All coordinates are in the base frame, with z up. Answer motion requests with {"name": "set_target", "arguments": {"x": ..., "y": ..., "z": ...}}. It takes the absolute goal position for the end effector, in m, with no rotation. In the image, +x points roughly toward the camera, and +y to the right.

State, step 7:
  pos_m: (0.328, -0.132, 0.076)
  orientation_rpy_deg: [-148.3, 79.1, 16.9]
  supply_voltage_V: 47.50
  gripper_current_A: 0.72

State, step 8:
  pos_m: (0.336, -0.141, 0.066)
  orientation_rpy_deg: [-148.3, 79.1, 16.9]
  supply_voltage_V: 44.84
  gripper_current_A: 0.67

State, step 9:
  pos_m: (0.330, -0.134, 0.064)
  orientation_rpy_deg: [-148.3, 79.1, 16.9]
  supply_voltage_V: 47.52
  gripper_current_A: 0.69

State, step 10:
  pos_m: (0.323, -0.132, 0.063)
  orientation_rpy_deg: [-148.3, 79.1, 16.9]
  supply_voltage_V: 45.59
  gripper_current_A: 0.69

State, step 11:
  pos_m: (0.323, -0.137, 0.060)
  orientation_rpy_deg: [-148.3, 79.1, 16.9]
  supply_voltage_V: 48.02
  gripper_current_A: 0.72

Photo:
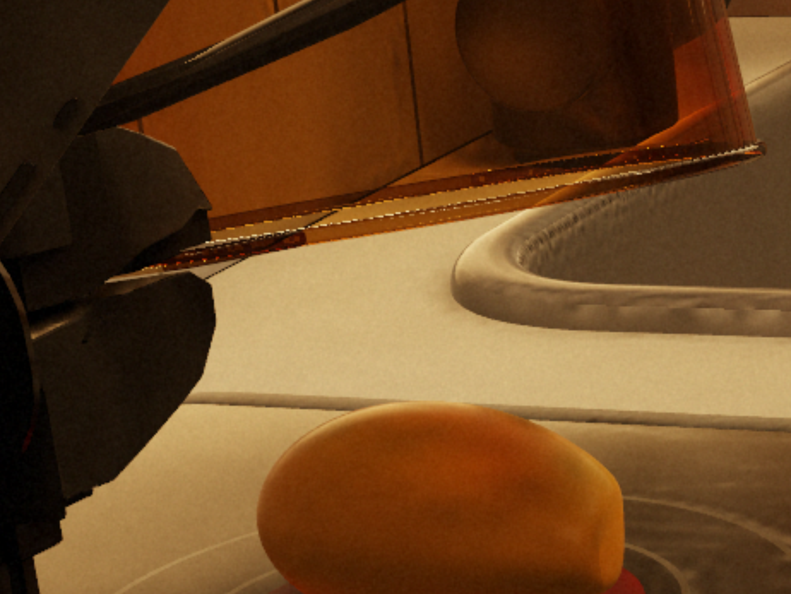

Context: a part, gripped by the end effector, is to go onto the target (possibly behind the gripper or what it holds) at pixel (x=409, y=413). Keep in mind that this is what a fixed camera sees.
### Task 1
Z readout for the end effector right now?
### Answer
0.060 m
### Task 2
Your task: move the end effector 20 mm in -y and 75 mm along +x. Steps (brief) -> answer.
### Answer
Now at (0.323, -0.137, 0.060)
Move by (0.075, -0.020, 0.000)
x: 0.323 + 0.075 = 0.398
y: -0.137 - 0.020 = -0.157
z: 0.060 + 0.000 = 0.060
=> {"name": "set_target", "arguments": {"x": 0.398, "y": -0.157, "z": 0.060}}
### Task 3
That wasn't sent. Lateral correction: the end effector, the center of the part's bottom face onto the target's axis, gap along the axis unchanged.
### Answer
{"name": "set_target", "arguments": {"x": 0.319, "y": -0.139, "z": 0.060}}
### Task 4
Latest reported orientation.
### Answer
[-148.3, 79.1, 16.9]
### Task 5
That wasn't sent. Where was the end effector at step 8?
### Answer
(0.336, -0.141, 0.066)
